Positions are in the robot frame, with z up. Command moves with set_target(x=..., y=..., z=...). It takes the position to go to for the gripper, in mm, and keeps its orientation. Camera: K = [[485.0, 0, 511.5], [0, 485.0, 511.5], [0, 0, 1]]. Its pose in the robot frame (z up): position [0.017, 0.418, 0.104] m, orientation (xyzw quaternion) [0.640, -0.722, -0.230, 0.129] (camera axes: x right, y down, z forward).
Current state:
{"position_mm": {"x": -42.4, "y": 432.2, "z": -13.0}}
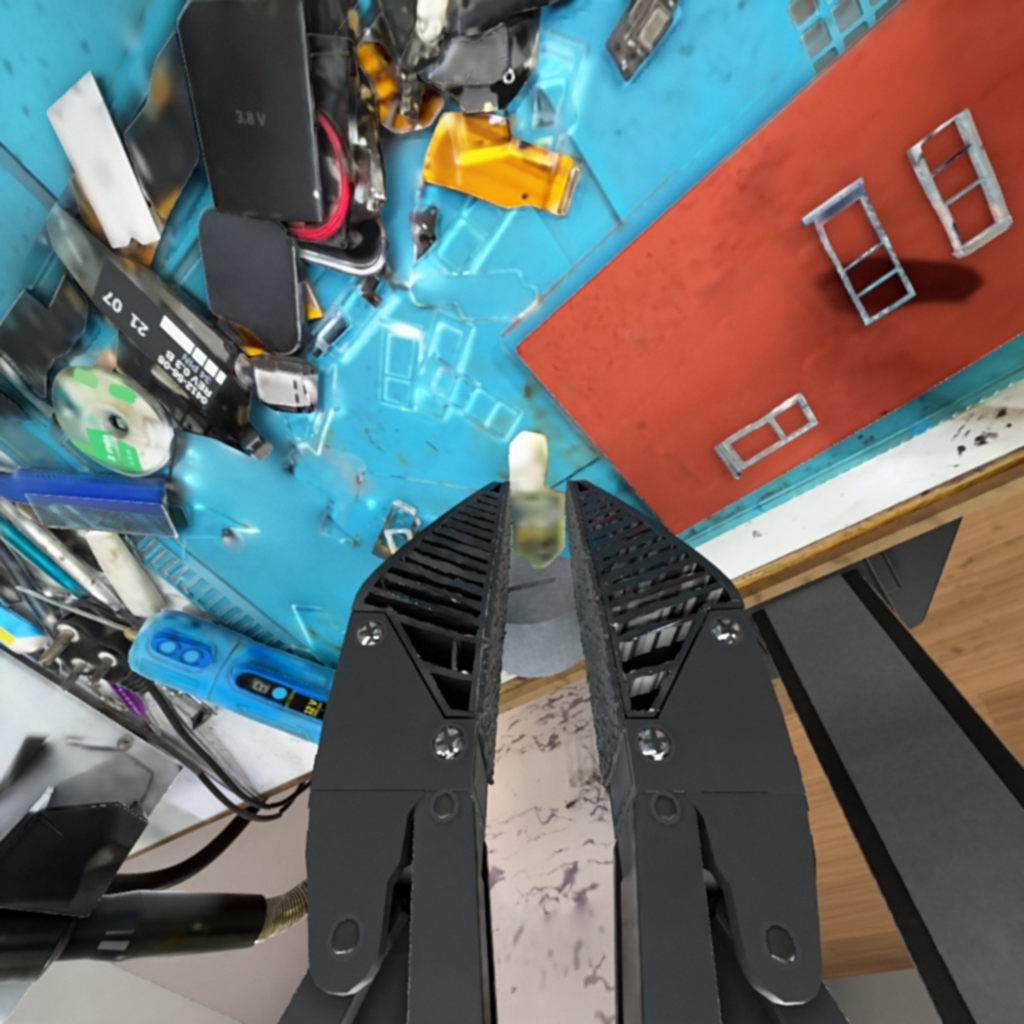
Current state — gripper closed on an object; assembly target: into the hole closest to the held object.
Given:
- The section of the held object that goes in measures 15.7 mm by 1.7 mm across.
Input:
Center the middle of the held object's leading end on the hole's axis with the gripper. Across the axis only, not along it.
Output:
set_target(x=-42.4, y=436.6, z=-12.5)
